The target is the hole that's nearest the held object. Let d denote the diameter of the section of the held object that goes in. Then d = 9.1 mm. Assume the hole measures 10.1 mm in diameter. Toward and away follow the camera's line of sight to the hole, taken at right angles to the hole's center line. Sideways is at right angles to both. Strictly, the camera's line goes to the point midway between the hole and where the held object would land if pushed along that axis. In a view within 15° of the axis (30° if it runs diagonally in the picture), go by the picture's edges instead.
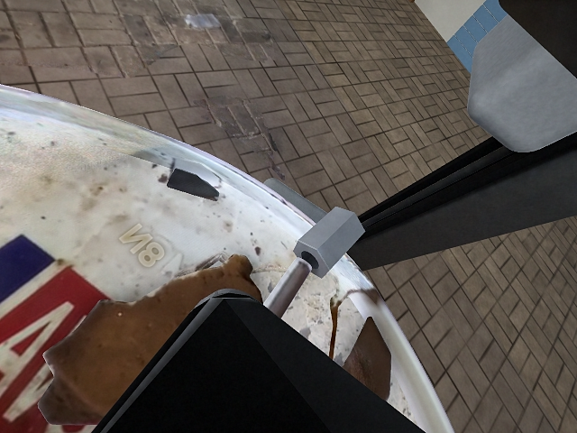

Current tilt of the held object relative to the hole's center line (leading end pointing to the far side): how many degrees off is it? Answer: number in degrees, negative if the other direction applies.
-11.7
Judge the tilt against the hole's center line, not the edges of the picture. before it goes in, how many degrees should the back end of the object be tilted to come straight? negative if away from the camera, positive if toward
+11.7°
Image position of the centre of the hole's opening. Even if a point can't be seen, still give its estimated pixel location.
(309, 260)
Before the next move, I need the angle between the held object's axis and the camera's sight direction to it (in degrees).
76.1
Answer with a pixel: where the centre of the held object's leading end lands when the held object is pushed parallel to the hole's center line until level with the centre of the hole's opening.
(306, 260)
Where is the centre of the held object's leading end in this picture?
(304, 262)
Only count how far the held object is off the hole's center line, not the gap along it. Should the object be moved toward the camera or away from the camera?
toward the camera
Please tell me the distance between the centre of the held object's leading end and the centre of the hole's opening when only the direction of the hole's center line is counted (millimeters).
1.5
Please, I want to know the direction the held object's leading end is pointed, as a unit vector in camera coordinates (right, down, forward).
[0.57, -0.75, 0.35]
